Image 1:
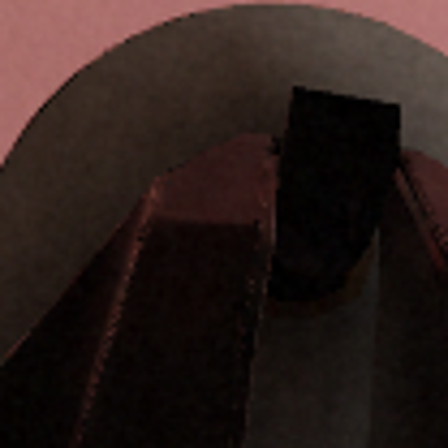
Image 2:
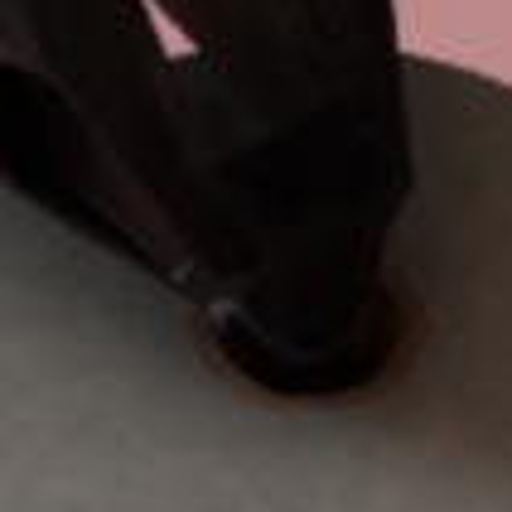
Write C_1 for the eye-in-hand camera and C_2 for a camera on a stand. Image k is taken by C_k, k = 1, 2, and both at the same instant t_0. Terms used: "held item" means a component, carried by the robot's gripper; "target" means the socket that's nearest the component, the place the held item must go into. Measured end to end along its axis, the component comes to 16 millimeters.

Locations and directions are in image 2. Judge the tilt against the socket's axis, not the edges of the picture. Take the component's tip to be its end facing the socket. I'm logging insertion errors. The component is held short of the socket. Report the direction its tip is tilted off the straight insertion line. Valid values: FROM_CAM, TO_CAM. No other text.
FROM_CAM
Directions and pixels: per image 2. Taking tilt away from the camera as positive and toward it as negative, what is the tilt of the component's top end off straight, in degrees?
-9°
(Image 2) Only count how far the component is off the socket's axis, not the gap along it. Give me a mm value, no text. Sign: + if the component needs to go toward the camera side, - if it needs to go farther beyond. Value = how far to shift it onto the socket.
-0.8
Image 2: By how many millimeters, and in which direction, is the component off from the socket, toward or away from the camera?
0.8 mm toward the camera
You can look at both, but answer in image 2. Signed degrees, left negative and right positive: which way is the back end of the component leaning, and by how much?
+6°
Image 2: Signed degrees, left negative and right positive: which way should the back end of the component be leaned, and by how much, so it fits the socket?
-6°
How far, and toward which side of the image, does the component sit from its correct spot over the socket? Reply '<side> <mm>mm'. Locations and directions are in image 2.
left 1.5mm
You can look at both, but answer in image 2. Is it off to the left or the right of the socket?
left
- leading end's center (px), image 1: (315, 228)
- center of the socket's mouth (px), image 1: (294, 236)
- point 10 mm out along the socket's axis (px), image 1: (306, 194)
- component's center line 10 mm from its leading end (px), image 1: (332, 166)
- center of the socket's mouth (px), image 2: (308, 324)
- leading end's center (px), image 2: (287, 301)
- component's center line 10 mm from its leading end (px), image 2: (300, 219)
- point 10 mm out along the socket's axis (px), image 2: (308, 227)
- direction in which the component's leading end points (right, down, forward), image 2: [-0.19, 0.46, 0.87]
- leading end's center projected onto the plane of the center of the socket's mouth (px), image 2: (287, 332)
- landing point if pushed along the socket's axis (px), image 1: (311, 241)
